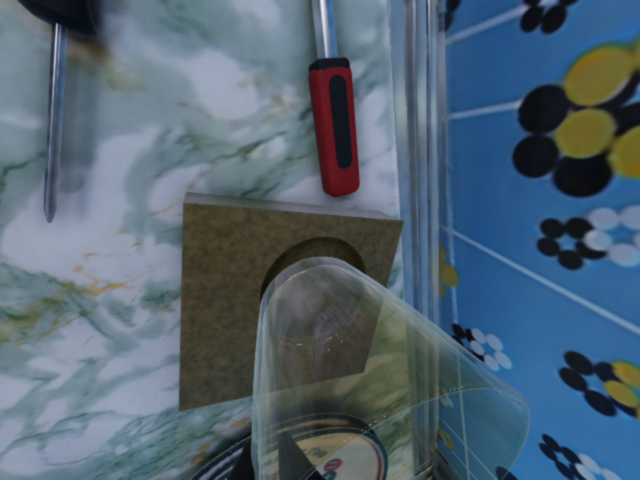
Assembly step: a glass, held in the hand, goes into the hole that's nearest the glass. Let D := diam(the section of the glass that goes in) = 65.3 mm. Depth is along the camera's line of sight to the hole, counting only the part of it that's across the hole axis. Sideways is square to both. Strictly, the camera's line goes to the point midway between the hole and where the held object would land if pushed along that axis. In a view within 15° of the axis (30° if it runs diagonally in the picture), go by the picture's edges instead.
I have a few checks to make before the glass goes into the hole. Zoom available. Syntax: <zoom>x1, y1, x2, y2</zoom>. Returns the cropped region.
<zoom>150, 130, 500, 480</zoom>
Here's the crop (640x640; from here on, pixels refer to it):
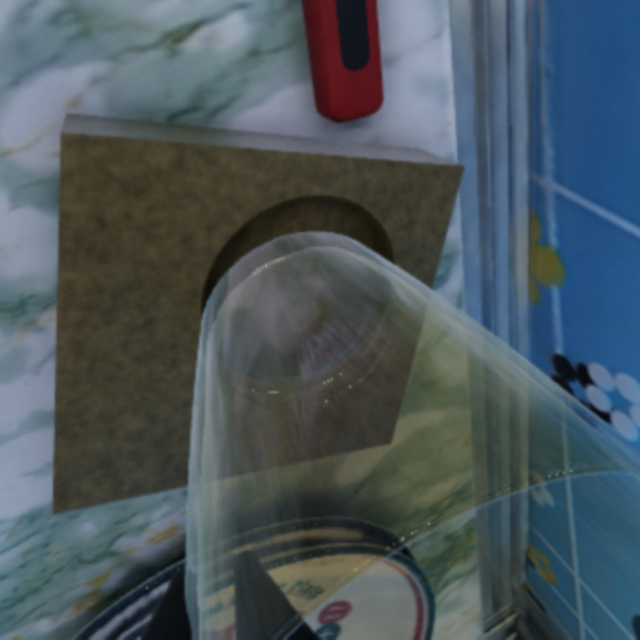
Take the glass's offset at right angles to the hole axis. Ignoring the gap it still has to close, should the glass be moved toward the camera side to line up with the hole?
Yes
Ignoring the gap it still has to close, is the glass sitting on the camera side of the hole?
No
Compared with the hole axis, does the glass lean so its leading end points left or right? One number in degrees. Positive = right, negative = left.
6
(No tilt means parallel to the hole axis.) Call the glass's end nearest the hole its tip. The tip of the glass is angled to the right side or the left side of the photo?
It is angled to the right side.
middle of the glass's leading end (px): (299, 316)
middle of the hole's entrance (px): (305, 293)
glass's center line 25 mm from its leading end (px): (325, 370)
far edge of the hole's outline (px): (349, 354)
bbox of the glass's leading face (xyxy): [202, 229, 387, 393]
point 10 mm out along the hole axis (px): (318, 309)
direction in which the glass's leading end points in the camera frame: [-0.30, -0.37, 0.88]
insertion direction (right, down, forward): [-0.39, -0.32, 0.86]
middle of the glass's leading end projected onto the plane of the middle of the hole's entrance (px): (295, 309)
